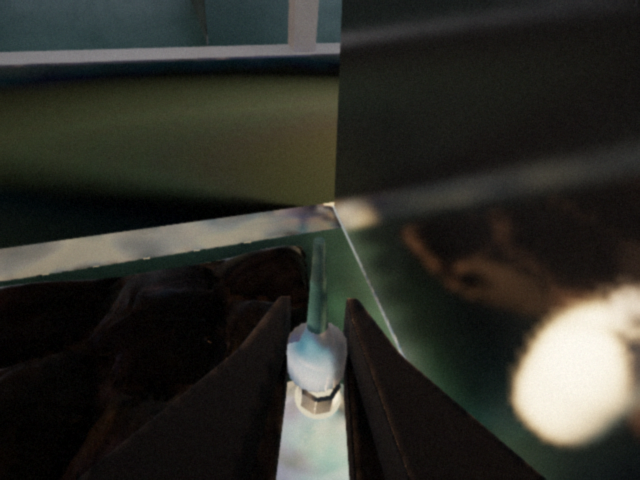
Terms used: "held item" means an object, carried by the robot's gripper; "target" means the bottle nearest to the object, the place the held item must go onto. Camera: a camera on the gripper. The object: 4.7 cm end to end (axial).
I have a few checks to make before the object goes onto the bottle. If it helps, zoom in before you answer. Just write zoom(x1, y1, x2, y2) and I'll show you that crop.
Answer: zoom(160, 260, 380, 480)
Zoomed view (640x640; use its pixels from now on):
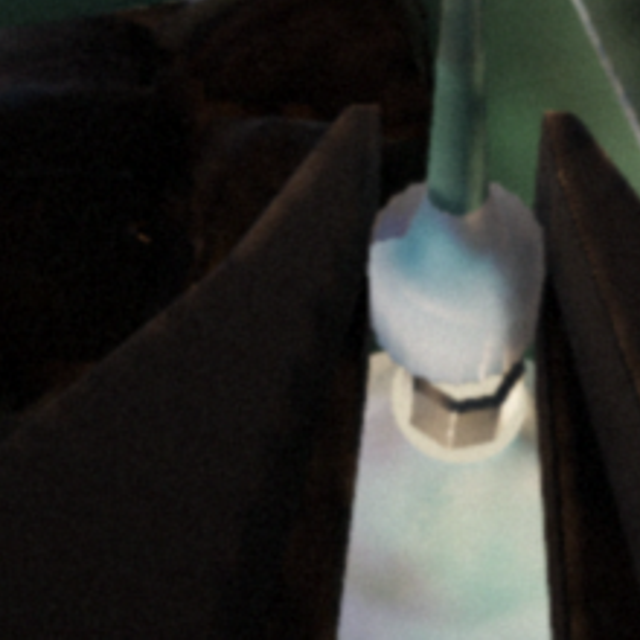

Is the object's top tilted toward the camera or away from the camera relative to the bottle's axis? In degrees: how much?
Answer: toward, 1°

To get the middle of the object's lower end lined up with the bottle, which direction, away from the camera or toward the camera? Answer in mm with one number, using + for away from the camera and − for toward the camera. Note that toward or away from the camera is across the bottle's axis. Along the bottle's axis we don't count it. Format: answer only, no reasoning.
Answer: +1.9

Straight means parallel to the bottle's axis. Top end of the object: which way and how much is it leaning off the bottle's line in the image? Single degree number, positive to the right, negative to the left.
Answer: -3°

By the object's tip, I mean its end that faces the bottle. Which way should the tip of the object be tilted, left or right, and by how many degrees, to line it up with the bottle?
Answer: Left, 3 degrees
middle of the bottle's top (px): (465,356)
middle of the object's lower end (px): (455,305)
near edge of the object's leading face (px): (442,387)
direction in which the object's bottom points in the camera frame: [-0.02, 0.73, 0.68]
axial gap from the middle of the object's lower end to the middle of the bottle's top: 12.3 mm
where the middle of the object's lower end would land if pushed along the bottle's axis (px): (446,371)
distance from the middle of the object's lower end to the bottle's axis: 2.6 mm
